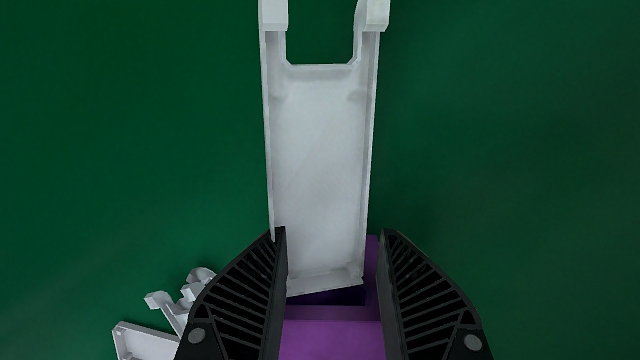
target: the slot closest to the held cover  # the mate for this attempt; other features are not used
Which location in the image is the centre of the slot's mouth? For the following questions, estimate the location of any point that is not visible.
(319, 295)

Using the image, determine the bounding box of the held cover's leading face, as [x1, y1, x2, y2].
[272, 269, 363, 298]

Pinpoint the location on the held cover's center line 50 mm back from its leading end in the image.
(320, 170)

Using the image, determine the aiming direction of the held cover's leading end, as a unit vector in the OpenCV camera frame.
[-0.01, 0.92, 0.40]

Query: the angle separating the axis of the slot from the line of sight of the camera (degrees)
49°

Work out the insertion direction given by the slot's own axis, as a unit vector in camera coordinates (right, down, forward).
[-0.01, 0.92, 0.39]

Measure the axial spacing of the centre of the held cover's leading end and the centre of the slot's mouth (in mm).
3.9 mm

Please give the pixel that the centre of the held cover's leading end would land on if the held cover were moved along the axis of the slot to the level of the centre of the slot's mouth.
(319, 291)

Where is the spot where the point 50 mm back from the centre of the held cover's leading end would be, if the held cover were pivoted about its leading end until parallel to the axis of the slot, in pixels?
(321, 170)

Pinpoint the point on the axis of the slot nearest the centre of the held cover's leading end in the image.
(319, 287)

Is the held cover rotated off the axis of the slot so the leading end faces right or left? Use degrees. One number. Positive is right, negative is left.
0

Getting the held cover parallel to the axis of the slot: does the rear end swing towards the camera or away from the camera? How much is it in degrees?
0°

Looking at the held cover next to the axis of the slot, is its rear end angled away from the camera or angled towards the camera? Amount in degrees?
0°

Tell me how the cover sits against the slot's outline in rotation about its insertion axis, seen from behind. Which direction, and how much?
Counterclockwise, 15 degrees

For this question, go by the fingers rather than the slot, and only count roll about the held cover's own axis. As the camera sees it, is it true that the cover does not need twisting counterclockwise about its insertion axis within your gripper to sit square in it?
Yes

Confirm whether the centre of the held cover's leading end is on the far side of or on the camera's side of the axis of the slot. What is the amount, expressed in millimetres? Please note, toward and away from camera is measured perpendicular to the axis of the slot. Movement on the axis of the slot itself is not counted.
Far side, 2.7 mm

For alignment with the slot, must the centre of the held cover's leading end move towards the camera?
Yes

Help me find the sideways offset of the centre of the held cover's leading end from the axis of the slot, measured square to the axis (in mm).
2.7 mm
